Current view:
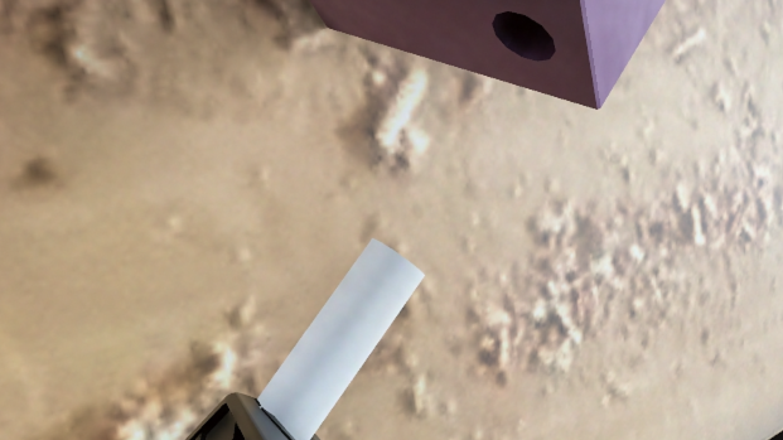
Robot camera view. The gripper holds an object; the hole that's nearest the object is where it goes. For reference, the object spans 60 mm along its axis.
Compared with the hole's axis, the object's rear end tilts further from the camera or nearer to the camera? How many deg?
3° further
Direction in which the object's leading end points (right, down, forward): [0.58, -0.81, 0.12]
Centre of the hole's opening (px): [523, 37]
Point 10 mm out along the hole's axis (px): [484, 96]
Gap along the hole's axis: 34 mm
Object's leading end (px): [398, 257]
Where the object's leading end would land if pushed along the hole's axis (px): [535, 42]
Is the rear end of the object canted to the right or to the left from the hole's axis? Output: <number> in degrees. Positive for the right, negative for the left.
-3
